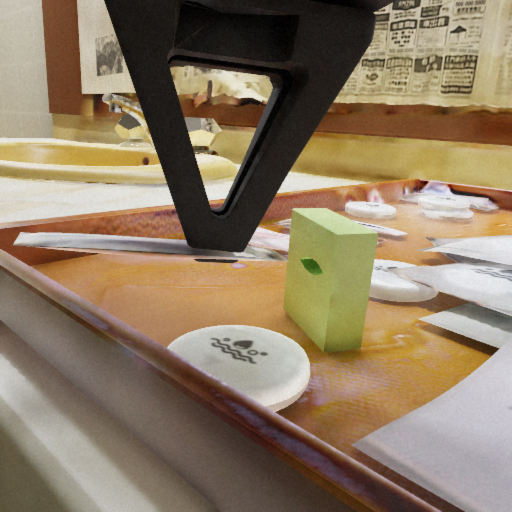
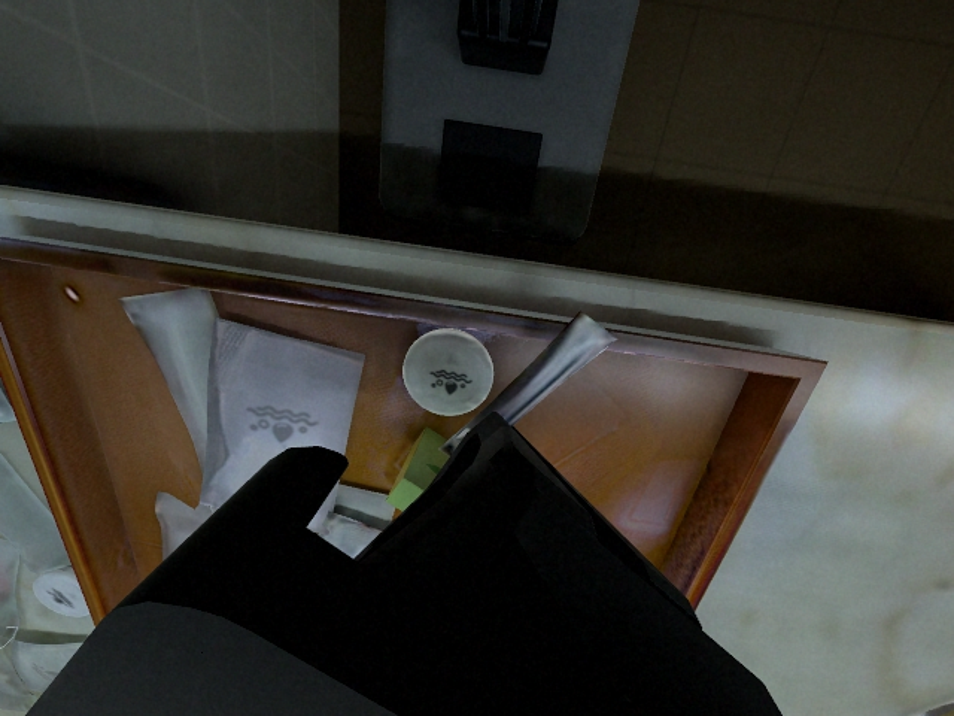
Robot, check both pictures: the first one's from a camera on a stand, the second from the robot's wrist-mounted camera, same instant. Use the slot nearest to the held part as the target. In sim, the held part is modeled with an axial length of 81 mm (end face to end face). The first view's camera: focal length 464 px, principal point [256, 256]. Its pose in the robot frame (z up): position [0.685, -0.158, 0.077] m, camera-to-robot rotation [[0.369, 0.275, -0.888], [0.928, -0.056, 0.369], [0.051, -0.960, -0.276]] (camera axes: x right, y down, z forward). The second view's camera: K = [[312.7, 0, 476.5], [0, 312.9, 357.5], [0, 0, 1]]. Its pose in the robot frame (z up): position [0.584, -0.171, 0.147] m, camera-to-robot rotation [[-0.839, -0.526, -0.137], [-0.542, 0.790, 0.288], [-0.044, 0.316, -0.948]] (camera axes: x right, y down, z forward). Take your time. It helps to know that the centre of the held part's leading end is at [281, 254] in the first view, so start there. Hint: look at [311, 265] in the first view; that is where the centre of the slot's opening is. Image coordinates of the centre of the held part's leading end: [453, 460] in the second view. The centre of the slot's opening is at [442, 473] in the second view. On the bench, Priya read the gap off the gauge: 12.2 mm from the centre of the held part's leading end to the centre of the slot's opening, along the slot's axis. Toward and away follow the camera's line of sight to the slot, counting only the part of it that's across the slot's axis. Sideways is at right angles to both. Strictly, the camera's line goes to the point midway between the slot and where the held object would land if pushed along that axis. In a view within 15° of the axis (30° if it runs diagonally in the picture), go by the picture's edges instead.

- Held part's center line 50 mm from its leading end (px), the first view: [126, 245]
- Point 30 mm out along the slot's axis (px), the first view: [228, 270]
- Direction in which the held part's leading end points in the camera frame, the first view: [0.96, 0.06, 0.26]
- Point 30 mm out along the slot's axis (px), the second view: [480, 426]
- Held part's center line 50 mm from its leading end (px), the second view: [536, 383]
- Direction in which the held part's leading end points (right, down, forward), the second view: [-0.65, 0.68, 0.34]
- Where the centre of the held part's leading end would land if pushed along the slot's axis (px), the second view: [437, 479]
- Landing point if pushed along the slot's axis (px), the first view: [314, 253]
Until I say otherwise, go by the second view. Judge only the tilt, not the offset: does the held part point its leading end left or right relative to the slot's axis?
Left
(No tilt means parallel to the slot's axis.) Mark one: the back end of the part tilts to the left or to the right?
right
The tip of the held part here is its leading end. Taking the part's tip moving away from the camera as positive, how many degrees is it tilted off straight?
2.5°
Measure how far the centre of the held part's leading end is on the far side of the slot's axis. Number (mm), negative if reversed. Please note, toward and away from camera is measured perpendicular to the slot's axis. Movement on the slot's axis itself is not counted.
-5
